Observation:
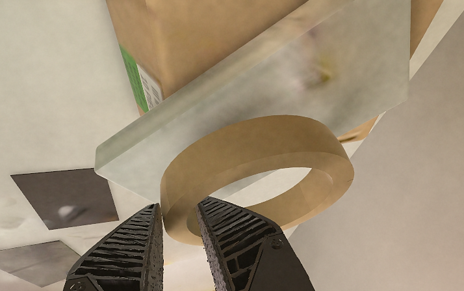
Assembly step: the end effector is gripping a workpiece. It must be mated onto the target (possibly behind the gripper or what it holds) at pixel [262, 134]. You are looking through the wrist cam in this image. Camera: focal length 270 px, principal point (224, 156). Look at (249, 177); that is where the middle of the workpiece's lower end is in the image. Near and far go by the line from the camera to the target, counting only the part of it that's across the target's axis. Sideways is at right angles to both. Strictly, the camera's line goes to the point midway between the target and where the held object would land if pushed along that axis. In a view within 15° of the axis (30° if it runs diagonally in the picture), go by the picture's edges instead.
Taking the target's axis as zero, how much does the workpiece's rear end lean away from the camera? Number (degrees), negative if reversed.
5
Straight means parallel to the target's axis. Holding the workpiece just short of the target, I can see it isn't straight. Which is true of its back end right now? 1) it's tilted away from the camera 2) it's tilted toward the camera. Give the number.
1
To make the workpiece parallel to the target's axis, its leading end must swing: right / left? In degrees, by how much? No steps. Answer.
3° left
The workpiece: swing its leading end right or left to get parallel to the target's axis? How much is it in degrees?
3° left
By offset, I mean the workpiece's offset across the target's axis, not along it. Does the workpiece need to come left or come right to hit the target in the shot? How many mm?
Right, 16.6 mm
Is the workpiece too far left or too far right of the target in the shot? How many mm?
Left, 16.6 mm
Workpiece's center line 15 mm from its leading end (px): (257, 201)
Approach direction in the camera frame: [-0.25, -0.73, 0.64]
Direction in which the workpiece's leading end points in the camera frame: [-0.23, -0.80, 0.56]
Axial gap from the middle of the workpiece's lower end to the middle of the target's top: 25.6 mm
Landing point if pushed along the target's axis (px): (236, 144)
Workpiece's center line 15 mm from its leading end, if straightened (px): (258, 200)
